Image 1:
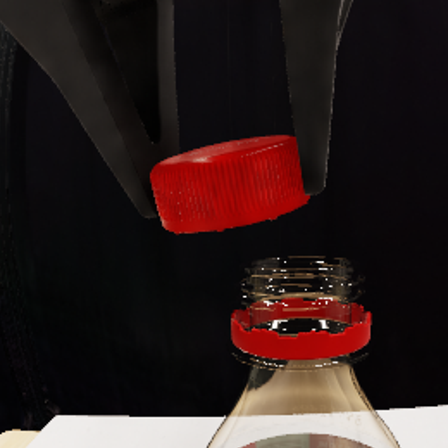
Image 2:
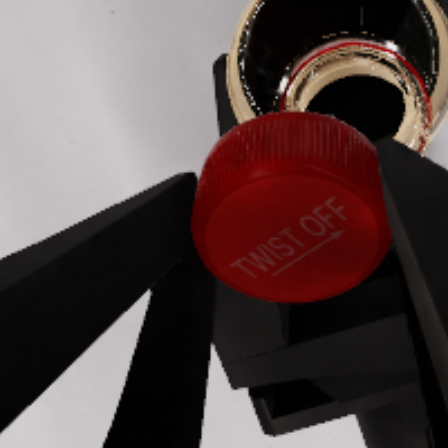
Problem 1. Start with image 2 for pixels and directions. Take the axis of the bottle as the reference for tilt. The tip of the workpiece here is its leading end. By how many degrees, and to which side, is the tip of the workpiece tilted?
2° to the right
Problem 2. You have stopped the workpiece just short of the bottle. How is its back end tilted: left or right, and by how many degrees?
Left, 2°
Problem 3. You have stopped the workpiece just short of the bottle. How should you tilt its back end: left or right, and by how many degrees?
Right, 2°
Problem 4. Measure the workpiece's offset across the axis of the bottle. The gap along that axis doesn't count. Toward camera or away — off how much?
4 mm away from the camera.
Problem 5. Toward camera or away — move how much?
4 mm toward the camera.
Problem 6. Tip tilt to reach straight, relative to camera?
19° away from the camera.
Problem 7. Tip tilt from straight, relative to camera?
19° toward the camera.
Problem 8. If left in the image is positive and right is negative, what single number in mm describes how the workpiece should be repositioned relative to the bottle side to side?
-12 mm
